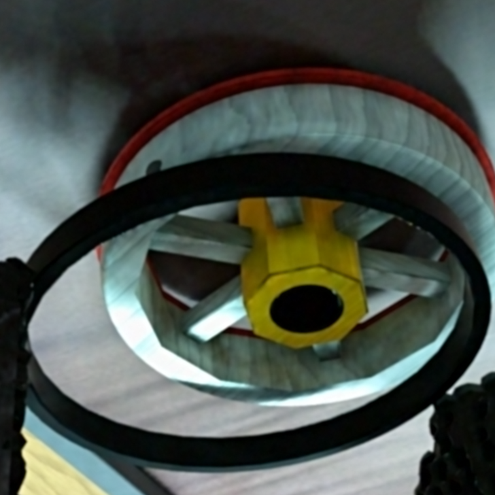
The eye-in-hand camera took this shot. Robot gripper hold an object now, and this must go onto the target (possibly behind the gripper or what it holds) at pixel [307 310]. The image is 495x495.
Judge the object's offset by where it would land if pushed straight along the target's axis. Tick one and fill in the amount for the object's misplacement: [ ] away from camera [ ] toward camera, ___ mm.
Toward camera, 2.5 mm
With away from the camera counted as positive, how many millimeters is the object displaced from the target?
-2.5 mm
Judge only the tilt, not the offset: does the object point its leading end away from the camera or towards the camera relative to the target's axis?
towards
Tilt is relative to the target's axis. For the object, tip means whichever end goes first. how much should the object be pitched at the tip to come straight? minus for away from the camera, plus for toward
-4°
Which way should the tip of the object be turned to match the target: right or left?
Right
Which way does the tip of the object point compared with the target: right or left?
Left
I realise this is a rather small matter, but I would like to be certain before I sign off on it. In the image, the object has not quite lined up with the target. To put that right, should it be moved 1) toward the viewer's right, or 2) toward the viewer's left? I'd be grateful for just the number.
1
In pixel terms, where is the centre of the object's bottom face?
(250, 323)
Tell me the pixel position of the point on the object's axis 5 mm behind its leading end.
(254, 350)
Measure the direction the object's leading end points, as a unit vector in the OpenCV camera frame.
[-0.12, -0.71, 0.69]
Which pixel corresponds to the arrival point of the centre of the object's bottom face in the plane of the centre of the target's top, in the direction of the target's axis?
(249, 304)
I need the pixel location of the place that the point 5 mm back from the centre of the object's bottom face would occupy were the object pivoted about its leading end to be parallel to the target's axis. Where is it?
(251, 349)
